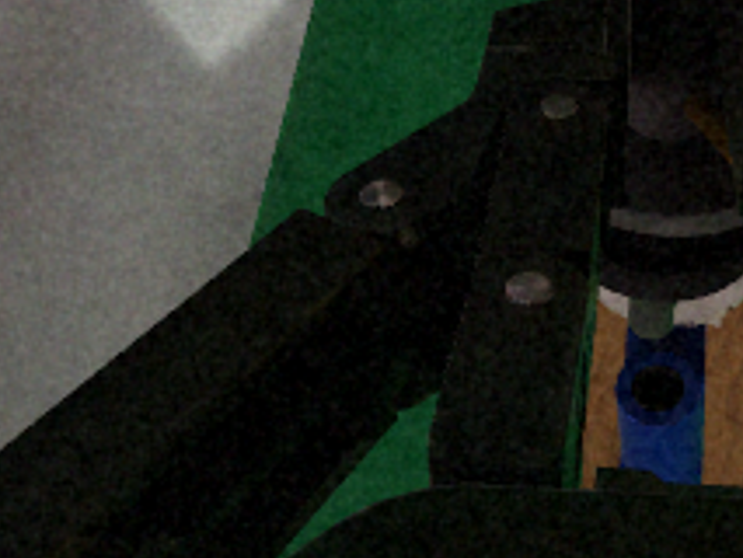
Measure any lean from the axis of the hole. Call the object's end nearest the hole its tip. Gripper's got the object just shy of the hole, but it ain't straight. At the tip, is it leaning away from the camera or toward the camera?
Toward
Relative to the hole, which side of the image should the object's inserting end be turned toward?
Right
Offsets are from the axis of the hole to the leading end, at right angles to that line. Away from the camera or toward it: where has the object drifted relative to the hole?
Toward it
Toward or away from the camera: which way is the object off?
Toward the camera
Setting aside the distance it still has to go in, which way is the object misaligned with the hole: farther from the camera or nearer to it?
Nearer
